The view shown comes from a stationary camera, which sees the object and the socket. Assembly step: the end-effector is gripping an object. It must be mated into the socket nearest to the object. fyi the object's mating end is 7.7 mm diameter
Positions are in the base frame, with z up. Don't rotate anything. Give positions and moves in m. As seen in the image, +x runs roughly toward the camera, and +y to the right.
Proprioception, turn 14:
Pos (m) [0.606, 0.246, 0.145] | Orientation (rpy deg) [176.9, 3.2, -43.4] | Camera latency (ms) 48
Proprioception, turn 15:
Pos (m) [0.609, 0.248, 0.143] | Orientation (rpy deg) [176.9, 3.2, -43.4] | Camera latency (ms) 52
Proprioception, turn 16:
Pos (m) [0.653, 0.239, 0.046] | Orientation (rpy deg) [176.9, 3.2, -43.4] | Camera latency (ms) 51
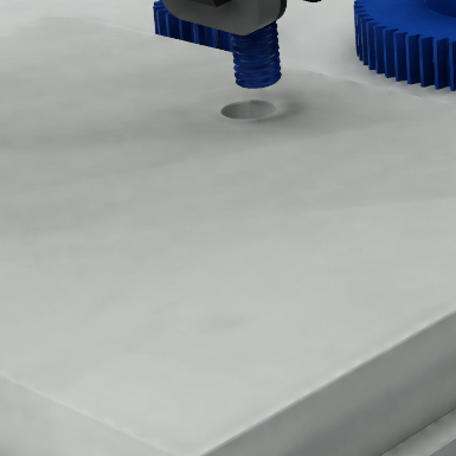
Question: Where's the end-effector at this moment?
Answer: [0.653, 0.239, 0.046]

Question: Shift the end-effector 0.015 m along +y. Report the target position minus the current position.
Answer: [0.000, 0.015, 0.000]
